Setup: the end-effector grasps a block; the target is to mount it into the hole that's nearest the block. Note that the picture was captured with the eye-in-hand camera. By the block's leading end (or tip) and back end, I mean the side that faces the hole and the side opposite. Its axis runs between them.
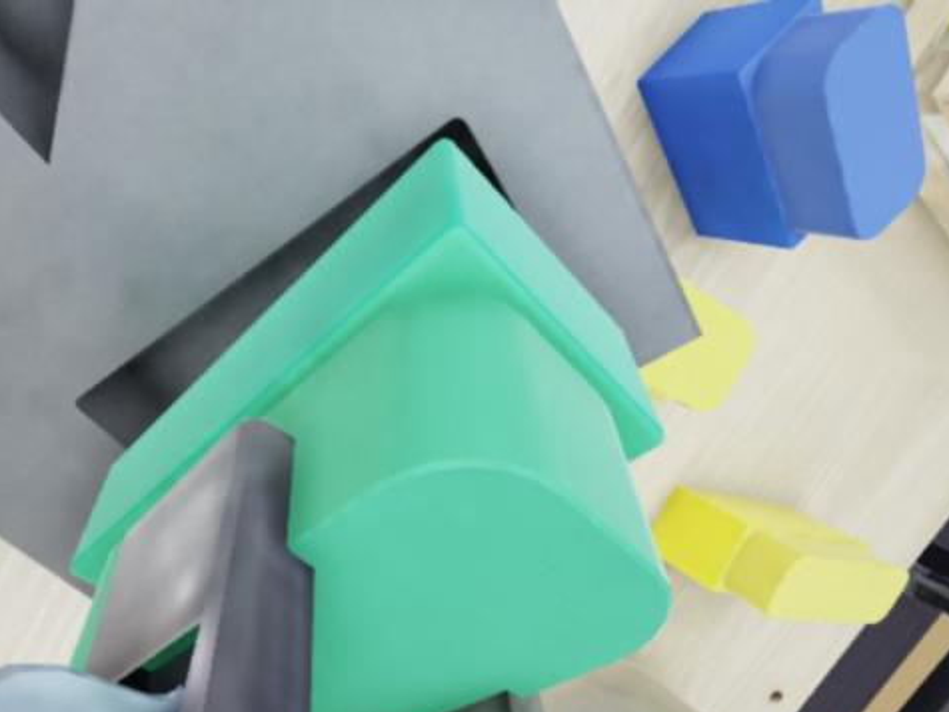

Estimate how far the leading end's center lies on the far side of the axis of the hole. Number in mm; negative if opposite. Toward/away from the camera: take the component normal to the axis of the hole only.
-2.4
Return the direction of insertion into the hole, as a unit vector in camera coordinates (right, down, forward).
[0.00, -0.65, 0.76]
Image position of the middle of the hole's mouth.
(320, 372)
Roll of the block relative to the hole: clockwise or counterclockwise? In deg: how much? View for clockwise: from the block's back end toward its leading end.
Counterclockwise, 10 degrees
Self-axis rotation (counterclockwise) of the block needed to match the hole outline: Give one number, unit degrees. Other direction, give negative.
-10
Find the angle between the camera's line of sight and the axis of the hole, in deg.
32 degrees
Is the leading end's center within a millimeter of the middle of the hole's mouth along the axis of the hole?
No
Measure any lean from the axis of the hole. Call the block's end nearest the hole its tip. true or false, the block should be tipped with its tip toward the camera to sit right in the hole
false
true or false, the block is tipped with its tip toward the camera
true
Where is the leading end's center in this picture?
(339, 409)
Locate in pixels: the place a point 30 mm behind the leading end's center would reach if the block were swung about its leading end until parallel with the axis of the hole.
(335, 589)
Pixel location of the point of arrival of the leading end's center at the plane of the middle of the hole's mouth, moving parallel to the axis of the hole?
(340, 358)
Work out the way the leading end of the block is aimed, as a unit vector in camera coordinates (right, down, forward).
[0.05, -0.70, 0.71]
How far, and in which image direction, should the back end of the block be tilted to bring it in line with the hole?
2° to the right
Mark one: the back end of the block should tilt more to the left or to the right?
right
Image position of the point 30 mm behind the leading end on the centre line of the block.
(321, 603)
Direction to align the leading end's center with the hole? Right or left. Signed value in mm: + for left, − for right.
2.8
